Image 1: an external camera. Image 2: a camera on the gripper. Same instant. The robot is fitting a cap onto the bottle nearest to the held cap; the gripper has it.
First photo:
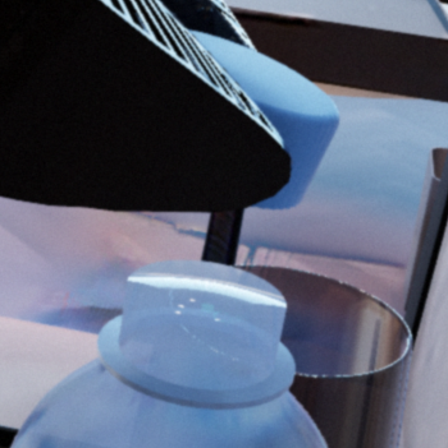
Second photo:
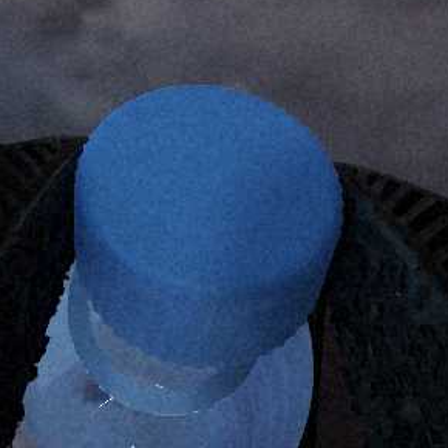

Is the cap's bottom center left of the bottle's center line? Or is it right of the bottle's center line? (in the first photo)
left
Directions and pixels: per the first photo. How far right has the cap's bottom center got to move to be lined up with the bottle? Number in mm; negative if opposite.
3.3
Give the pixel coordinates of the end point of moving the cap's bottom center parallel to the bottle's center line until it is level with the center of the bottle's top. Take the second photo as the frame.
(183,305)
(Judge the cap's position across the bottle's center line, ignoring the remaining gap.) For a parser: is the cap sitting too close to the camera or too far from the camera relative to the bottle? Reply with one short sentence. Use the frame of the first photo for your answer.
It is too close to the camera.
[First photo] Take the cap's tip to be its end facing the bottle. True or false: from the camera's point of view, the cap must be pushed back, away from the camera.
True
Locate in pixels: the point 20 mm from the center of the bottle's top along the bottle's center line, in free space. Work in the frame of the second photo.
(184,227)
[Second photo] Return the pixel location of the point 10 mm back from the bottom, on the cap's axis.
(206,195)
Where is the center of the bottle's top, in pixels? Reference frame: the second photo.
(172,280)
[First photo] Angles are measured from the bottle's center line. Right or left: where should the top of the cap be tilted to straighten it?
left
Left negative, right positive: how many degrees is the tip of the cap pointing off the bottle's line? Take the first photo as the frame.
-14°
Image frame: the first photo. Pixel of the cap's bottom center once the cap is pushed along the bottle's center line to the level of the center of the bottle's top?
(184,296)
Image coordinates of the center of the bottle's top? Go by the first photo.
(206,294)
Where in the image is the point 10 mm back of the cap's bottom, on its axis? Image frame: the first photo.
(234,95)
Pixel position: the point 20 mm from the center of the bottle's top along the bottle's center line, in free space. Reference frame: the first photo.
(227,173)
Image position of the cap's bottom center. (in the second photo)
(198,247)
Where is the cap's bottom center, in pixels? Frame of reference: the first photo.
(207,158)
